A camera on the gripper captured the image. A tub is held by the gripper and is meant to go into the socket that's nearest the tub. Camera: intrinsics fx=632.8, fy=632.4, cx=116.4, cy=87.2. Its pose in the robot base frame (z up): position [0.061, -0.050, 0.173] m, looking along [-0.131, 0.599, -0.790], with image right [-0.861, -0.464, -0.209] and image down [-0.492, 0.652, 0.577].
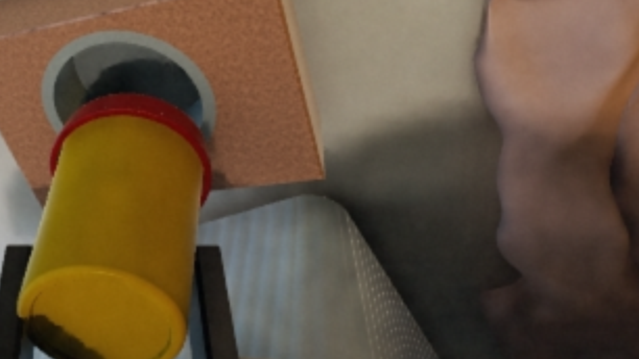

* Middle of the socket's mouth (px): [126, 107]
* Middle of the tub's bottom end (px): [133, 153]
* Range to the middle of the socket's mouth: 18.6 cm
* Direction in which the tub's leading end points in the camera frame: [0.15, -0.55, 0.82]
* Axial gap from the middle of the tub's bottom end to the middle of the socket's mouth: 13 mm
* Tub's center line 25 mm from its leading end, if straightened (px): [114, 219]
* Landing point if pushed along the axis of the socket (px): [141, 124]
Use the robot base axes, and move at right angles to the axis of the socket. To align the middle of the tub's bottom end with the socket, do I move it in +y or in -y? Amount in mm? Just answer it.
3 mm -y
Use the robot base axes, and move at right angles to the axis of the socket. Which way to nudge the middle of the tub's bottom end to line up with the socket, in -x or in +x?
+x
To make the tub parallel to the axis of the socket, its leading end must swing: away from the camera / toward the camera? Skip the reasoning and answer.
Toward
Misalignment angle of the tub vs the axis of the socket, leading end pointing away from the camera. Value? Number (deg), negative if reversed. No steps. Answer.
3
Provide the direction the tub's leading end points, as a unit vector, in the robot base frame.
[0.04, 0.06, -1.00]
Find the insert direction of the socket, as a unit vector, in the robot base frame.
[0.00, 0.00, -1.00]
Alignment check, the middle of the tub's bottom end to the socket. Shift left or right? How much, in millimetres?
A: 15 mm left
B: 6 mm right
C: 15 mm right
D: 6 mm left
D
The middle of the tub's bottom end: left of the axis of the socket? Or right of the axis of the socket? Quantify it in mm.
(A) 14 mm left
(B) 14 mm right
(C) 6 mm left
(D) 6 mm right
D
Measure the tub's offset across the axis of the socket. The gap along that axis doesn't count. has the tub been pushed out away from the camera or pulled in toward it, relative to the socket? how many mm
pushed out away from the camera, 4 mm
